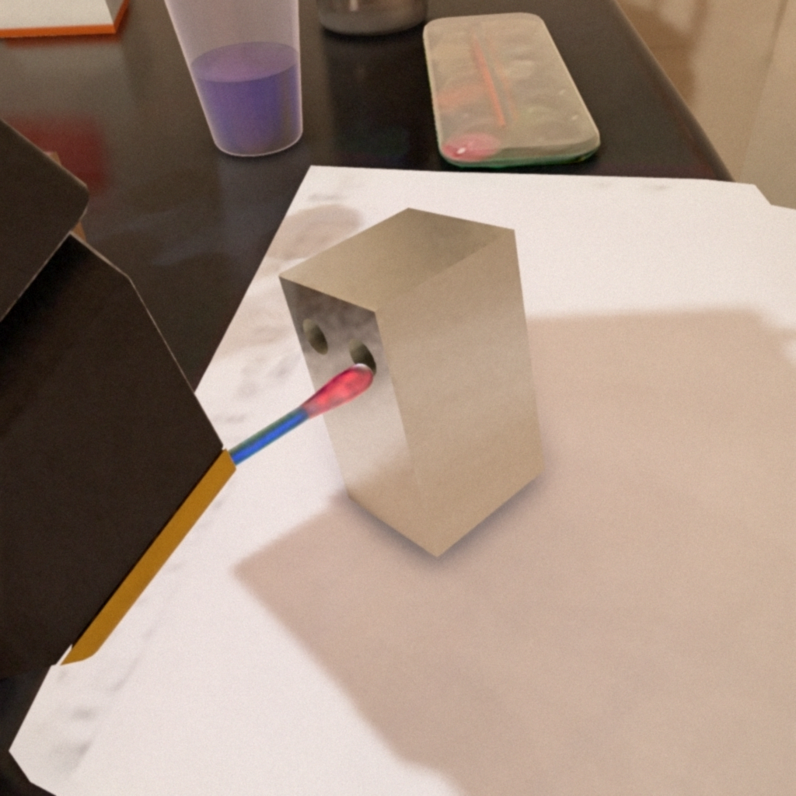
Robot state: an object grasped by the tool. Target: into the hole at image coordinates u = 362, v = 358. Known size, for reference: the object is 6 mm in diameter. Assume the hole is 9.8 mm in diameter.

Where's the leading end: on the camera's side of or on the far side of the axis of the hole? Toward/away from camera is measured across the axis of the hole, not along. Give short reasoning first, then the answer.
Leading end at [370, 371], hole at [362, 358]
Gap along the axis ≈ 4.3 mm
Pushed straight in, it lands at [385, 361]
Its miss has a component of 17.8 px towards the camera
Scale that way ≈ 2.1 px/mm
Offset = 17.8 / 2.1 = 8.5 mm
Answer: camera's side
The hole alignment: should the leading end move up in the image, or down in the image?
up
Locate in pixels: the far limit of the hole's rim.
[354, 363]
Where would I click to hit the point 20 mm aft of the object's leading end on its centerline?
[294, 418]
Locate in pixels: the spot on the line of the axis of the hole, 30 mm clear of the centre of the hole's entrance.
[251, 426]
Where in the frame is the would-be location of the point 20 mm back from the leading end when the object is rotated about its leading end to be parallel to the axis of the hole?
[294, 418]
